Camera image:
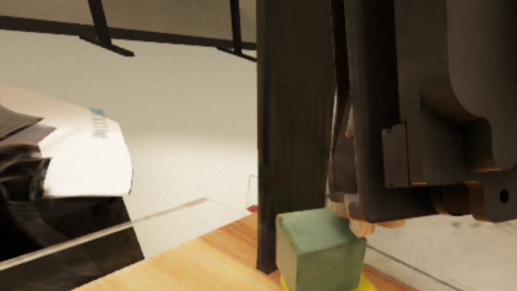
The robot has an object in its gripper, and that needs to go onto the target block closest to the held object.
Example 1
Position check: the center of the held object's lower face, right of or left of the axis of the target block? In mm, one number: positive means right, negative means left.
19.0
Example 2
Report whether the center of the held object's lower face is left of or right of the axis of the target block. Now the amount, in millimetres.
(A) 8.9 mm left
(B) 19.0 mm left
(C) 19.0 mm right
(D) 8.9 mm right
C
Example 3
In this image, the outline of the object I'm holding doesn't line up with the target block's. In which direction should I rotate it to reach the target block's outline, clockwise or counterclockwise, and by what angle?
Clockwise, 5°.
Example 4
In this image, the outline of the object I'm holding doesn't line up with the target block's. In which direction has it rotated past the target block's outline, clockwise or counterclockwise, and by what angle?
Counterclockwise, 5°.
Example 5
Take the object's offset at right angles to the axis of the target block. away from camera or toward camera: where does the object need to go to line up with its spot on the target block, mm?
toward camera, 4.9 mm
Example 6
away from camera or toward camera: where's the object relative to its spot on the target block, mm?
away from camera, 4.9 mm
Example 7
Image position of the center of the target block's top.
(321, 226)
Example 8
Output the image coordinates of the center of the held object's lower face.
(367, 217)
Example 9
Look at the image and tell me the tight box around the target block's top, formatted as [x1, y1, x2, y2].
[275, 205, 368, 253]
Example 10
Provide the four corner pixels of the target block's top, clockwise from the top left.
(275, 213), (339, 205), (368, 239), (298, 253)
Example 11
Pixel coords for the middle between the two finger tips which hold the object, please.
(357, 184)
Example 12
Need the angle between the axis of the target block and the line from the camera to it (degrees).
56 deg
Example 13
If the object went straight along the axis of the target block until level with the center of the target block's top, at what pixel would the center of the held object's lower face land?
(366, 225)
